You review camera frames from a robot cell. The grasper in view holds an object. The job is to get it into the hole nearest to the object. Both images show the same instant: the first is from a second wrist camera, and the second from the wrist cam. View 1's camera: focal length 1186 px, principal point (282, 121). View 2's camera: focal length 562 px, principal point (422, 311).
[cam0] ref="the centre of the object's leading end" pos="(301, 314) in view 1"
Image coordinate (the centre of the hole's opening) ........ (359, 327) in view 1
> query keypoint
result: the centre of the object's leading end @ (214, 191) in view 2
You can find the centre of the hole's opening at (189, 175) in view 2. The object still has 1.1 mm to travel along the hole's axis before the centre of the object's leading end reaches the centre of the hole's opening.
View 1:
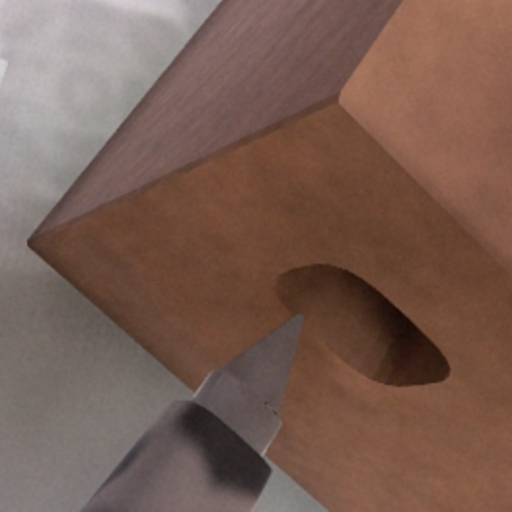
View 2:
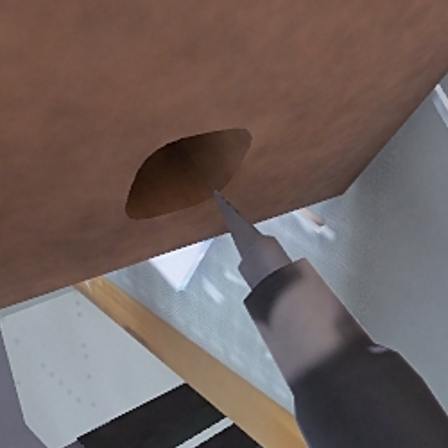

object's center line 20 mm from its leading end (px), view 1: (197, 471)
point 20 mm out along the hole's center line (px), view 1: (264, 491)
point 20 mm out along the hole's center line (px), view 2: (269, 296)
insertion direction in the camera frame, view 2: [-0.55, -0.83, 0.02]
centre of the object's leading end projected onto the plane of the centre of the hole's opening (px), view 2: (210, 185)
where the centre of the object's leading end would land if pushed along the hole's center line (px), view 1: (306, 306)

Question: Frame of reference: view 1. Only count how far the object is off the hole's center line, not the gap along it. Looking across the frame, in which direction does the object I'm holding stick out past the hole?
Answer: To the left.

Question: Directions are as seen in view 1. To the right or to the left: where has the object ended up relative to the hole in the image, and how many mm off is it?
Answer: To the left, 5.9 mm

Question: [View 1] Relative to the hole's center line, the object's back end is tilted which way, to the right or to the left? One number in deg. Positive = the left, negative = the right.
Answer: +1

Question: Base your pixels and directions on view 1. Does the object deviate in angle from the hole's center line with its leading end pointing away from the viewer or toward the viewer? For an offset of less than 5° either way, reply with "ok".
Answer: ok

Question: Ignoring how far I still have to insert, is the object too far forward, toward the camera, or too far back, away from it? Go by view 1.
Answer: It's too far back.

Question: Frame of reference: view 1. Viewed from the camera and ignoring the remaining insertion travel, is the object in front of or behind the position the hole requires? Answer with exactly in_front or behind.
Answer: behind

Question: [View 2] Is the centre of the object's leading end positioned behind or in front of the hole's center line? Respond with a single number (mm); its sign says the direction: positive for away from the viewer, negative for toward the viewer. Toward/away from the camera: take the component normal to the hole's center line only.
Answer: +6.2

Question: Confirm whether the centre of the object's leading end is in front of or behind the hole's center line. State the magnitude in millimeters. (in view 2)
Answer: behind, 6.2 mm

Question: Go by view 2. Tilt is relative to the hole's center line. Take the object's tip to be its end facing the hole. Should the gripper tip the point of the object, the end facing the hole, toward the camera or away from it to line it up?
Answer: Away from it

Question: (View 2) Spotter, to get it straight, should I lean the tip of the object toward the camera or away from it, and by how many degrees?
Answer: Away from the camera, 2°
